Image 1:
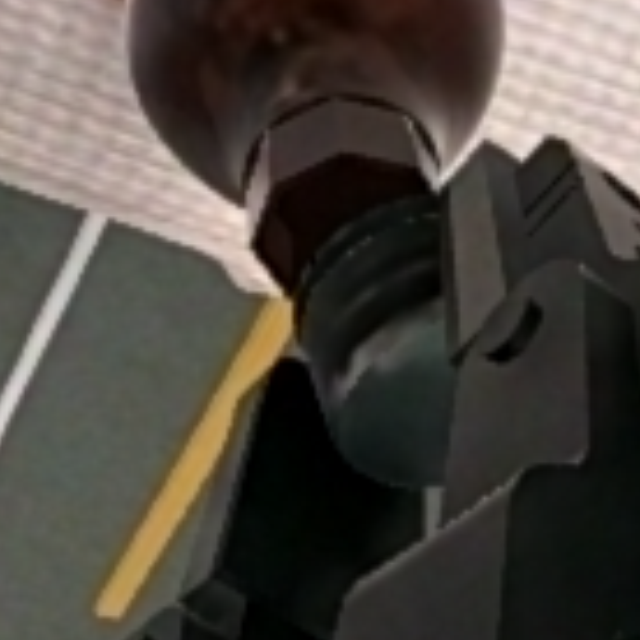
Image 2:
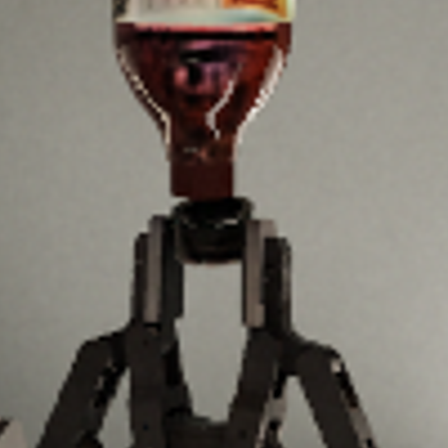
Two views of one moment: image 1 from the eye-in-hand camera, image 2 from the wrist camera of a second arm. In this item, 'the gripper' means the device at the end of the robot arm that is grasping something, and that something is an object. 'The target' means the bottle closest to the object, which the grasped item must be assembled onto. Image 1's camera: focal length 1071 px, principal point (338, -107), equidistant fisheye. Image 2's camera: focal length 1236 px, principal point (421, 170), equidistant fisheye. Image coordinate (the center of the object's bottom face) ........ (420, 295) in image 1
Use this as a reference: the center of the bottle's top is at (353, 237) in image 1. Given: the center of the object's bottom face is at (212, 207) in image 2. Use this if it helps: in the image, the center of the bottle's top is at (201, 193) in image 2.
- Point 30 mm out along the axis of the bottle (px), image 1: (387, 422)
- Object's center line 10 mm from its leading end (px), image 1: (447, 355)
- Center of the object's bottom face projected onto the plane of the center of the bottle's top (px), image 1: (411, 260)
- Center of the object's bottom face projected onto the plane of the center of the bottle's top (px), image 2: (212, 189)
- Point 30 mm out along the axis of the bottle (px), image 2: (202, 276)

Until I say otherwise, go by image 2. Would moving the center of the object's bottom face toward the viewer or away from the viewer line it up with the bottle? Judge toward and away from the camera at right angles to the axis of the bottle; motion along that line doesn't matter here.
Toward

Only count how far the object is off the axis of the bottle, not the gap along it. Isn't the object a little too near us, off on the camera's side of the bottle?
No
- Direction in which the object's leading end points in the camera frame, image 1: [-0.23, -0.35, 0.91]
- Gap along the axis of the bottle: 7 mm
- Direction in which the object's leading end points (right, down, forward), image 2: [-0.04, -0.95, -0.30]

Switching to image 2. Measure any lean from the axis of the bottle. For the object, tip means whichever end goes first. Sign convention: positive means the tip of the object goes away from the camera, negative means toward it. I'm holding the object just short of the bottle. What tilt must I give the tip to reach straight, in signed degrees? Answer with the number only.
7

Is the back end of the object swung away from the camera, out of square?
Yes

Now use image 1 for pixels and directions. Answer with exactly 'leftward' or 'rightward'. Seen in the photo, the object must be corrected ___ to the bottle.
leftward

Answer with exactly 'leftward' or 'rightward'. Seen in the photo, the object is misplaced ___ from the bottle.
rightward
